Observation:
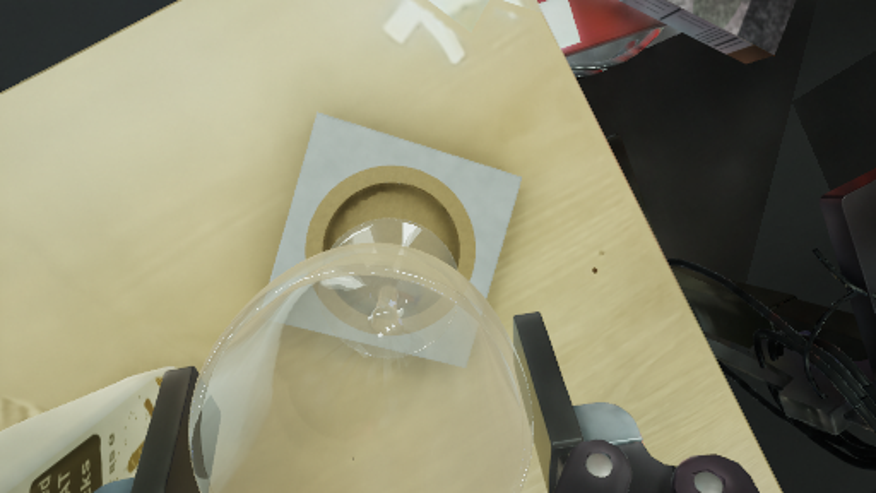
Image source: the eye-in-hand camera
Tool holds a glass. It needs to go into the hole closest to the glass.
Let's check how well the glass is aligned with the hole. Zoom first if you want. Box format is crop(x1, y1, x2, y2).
crop(310, 83, 720, 493)
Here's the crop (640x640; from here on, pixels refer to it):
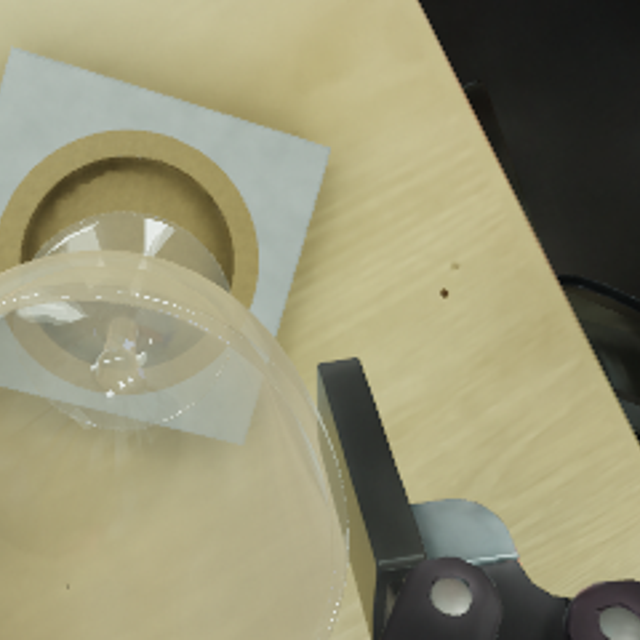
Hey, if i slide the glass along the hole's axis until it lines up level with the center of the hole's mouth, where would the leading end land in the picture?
(121, 316)
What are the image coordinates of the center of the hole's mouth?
(129, 263)
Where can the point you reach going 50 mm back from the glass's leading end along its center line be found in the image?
(119, 347)
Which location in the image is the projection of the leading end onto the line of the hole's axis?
(133, 267)
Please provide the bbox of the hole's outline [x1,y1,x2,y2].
[19, 155, 234, 369]
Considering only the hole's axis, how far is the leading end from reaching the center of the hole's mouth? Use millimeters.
Can't tell exactly from nearly end-on: probably 7 to 43 mm. A side view would settle it.
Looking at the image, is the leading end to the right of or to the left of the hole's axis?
left
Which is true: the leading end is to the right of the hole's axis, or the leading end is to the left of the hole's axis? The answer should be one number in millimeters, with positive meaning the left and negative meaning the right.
+3.3
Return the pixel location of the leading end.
(124, 321)
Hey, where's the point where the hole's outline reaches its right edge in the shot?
(234, 262)
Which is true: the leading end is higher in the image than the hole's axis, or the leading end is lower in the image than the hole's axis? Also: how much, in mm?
lower, 19.7 mm
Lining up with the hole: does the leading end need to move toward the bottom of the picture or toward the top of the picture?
up
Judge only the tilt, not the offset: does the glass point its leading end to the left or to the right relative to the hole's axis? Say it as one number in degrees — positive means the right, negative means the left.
+8
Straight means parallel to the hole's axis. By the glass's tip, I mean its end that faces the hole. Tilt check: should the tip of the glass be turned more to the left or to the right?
left
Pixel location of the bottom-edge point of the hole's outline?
(130, 369)
